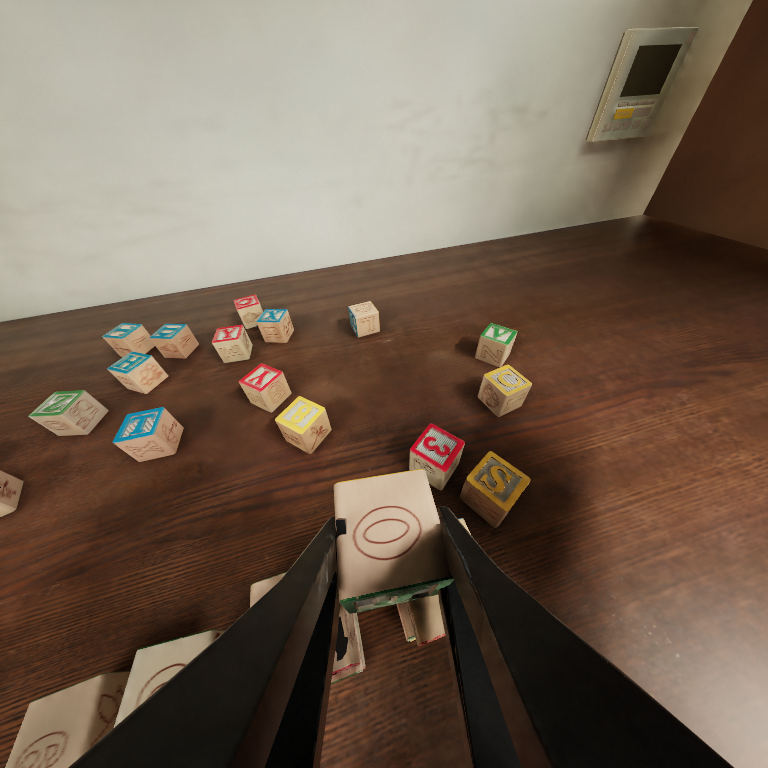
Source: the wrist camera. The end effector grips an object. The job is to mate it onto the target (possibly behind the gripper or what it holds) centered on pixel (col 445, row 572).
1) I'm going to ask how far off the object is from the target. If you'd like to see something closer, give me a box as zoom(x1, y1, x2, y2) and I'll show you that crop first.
zoom(150, 370, 520, 740)
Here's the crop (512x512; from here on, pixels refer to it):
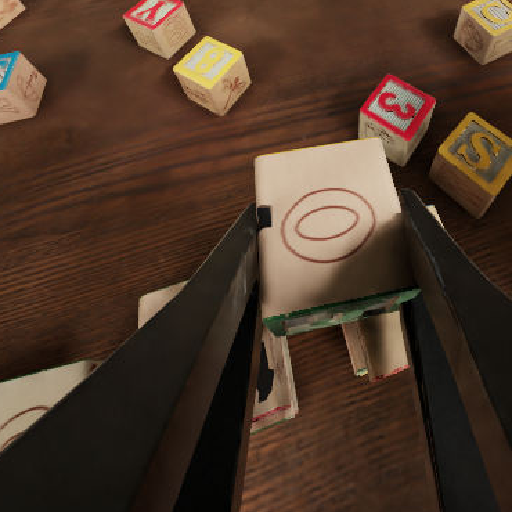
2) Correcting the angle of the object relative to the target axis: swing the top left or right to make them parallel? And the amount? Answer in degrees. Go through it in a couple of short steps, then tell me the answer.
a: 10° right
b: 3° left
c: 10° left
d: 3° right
Bottom at (328, 251)
20 mm back along its center line: (329, 228)
If it were straight, that would be at (324, 227)
The difference has a component of 4.8 px right
At about 4.51 px/mm, that's 4.8 / 4.51 = 1.1 mm
Its top leans asin(1.1 / 20) = 3° that way, so its bottom points left
Final answer: b
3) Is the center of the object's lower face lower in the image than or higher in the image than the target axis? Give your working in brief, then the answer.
Bottom at (328, 251), target at (408, 279)
Gap along the axis ≈ 3.1 mm
Pushed straight on, it lands at (328, 254)
Its miss has a component of 26.3 px up in the image
Scale that way ≈ 4.52 px/mm
Offset = 26.3 / 4.52 = 5.8 mm
Final answer: higher
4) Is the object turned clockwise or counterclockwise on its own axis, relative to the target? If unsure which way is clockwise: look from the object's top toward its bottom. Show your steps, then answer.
Across its bottom, its midline runs from (270, 262) to (383, 240)
Matched to the target, that would run from (271, 270) to (381, 233)
So it's rolled about 7° clockwise
Final answer: clockwise
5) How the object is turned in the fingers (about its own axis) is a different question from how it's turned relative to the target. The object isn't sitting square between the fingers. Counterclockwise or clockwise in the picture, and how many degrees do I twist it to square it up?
Clockwise, 8°
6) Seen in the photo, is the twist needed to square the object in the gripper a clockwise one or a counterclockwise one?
It's a clockwise twist.
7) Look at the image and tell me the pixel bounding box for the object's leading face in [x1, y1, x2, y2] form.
[266, 183, 401, 338]
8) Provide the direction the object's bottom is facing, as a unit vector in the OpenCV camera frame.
[-0.01, 0.69, 0.72]
